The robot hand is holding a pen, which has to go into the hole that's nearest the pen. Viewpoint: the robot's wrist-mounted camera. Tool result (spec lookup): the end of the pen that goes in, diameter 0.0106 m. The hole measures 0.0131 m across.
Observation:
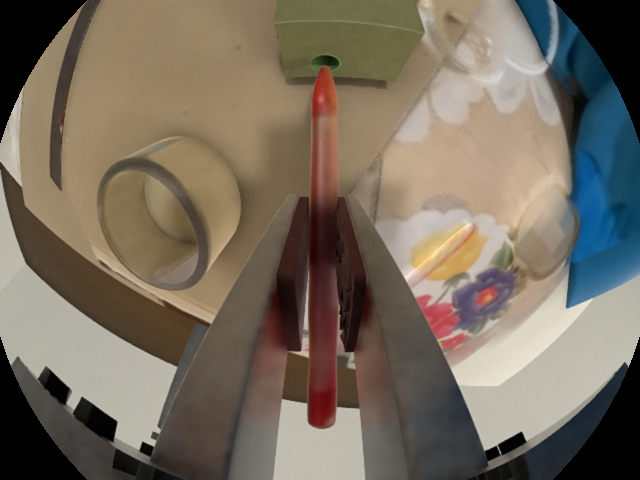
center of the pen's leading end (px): [324, 68]
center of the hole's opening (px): [325, 63]
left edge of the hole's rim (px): [310, 63]
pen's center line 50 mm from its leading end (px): [324, 173]
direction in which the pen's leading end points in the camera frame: [0.01, -1.00, 0.02]
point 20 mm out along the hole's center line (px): [325, 97]
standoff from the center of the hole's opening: 8.0 mm
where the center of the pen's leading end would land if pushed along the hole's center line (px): [324, 55]
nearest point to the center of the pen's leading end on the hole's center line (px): [325, 76]
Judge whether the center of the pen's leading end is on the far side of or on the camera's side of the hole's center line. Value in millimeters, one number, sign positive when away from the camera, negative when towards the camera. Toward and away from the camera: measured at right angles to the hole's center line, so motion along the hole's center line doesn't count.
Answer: -6.4
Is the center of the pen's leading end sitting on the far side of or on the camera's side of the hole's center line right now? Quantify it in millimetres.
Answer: camera's side, 6.4 mm
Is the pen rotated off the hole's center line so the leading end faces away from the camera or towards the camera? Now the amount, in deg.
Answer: away, 8°
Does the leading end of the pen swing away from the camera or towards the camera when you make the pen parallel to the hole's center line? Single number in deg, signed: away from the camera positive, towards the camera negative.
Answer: -8
